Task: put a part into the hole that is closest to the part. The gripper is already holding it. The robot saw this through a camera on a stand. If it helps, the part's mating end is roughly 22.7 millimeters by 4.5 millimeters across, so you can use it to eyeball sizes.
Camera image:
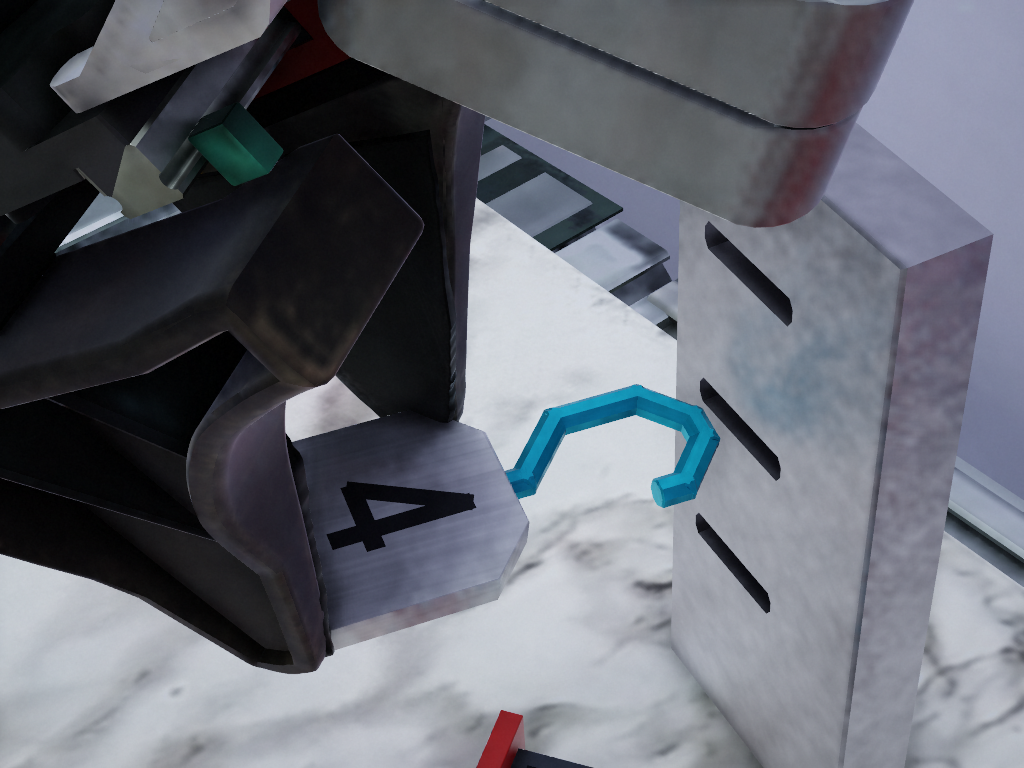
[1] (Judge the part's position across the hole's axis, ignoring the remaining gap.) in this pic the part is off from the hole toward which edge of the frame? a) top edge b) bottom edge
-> a
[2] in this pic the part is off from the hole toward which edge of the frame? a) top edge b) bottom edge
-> a
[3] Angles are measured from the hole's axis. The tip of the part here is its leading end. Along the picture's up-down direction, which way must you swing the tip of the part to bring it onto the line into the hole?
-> Upward
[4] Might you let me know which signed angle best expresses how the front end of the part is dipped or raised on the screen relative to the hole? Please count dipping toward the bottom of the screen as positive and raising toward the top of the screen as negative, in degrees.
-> +6°
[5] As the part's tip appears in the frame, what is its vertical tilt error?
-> Tip tilted down
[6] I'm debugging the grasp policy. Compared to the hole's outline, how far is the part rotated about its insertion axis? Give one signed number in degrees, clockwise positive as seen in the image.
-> 11°
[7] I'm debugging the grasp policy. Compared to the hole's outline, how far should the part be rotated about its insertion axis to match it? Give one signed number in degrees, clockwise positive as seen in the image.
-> -11°
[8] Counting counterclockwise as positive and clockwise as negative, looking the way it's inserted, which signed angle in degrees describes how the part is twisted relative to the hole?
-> -11°
